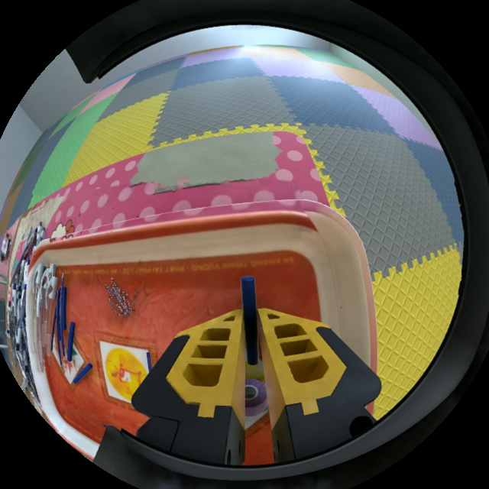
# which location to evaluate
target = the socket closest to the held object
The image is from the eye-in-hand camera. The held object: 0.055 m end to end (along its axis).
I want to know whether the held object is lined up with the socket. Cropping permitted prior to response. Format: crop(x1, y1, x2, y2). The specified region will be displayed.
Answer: crop(190, 310, 300, 420)
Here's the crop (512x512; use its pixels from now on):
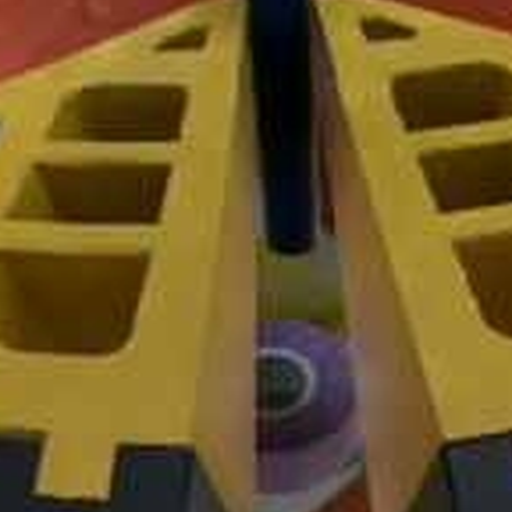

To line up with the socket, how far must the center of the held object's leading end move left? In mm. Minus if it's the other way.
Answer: 5.2

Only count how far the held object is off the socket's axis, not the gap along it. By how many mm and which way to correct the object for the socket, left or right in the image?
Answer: 5.2 mm left

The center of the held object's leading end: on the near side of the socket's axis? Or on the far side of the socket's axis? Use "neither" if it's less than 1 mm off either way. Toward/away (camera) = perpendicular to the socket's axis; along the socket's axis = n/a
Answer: far side

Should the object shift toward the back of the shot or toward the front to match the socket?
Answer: Toward the front

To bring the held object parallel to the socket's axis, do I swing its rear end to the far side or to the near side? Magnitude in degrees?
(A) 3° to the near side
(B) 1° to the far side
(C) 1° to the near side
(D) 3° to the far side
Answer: A

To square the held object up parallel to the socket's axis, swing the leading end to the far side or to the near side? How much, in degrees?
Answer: 3° to the far side

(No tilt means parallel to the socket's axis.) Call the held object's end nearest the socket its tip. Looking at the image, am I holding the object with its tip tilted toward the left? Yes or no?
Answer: Yes

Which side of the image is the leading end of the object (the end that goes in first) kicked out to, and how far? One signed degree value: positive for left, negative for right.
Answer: 2°
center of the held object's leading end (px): [291, 240]
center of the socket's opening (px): [270, 382]
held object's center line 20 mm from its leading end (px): [284, 125]
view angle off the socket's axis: 32°
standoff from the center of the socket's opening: 20.9 mm
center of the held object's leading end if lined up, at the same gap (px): [257, 298]
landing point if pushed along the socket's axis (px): [301, 327]
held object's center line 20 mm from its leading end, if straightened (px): [280, 131]
